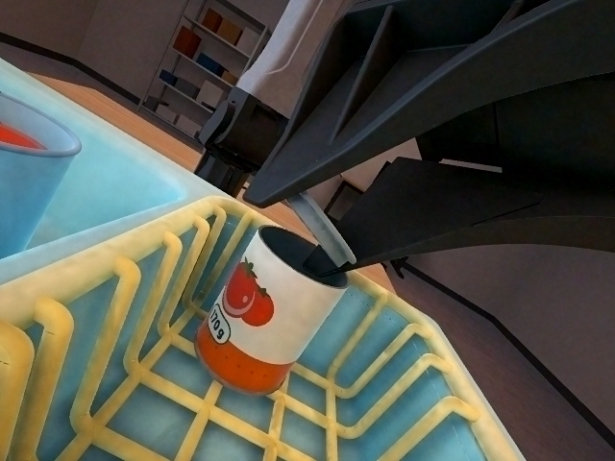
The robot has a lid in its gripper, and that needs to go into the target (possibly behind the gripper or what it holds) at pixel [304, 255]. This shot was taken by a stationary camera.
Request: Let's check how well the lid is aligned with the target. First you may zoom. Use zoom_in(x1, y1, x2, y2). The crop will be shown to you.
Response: zoom_in(160, 130, 400, 370)
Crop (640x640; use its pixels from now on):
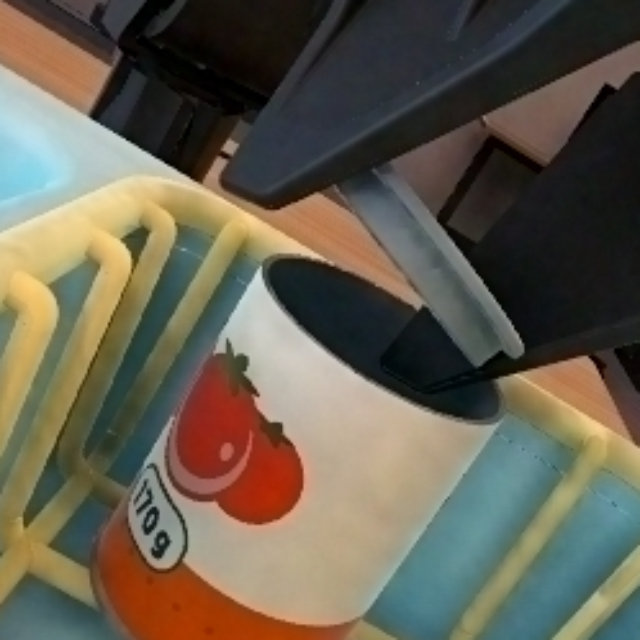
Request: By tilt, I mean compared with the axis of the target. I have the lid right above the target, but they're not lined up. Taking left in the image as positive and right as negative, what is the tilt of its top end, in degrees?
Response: -20°
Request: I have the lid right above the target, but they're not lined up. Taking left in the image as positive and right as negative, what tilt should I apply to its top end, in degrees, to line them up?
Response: 20°
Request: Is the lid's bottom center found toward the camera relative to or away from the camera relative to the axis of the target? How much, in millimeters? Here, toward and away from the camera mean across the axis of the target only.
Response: toward, 4.2 mm
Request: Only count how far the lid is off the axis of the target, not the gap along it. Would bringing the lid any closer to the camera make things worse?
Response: Yes
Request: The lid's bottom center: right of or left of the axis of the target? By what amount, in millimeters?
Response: left, 5.7 mm
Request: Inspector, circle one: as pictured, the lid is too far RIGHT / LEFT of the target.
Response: Left
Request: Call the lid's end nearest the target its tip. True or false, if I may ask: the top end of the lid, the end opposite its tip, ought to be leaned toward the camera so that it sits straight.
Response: True
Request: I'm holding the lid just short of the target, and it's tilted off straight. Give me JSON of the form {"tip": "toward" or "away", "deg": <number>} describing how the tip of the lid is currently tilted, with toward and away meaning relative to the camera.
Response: {"tip": "toward", "deg": 14}
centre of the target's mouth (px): [385, 334]
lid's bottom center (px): [390, 258]
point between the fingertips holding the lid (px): [336, 304]
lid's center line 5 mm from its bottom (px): [416, 237]
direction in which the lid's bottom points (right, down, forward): [-0.79, 0.61, 0.00]
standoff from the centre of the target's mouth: 11.7 mm
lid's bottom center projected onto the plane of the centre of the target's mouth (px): [349, 321]
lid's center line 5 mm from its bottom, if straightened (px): [407, 230]
